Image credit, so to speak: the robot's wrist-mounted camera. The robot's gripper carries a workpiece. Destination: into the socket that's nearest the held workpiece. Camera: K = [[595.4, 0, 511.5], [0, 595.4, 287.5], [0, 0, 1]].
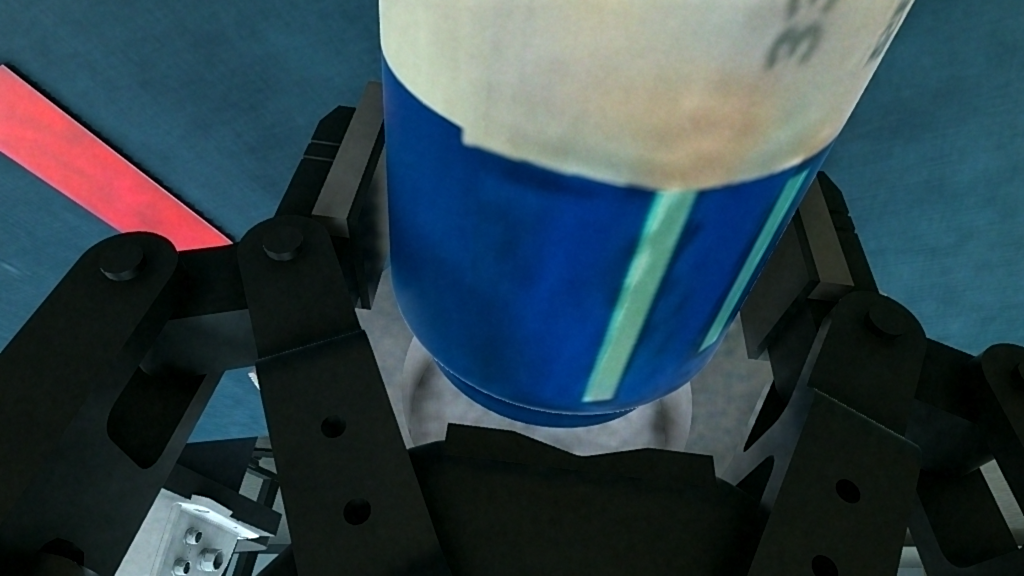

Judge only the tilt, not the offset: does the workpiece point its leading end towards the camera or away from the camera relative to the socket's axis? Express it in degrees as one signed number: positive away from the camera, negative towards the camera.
-11.2
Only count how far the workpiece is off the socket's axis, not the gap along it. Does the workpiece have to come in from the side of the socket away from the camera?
Yes
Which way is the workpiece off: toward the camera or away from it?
Away from the camera, 5.7 mm.
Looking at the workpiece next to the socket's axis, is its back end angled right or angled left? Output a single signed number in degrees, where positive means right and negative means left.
+0.9
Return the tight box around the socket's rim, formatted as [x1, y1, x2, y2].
[401, 263, 691, 532]
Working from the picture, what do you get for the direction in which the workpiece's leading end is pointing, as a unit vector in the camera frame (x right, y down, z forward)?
[-0.11, 0.70, 0.71]
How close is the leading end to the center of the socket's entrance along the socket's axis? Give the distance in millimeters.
17.3 mm
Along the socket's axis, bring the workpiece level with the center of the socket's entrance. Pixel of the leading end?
(541, 356)
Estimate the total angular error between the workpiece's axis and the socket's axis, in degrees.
11.2
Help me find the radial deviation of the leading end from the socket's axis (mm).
6.3
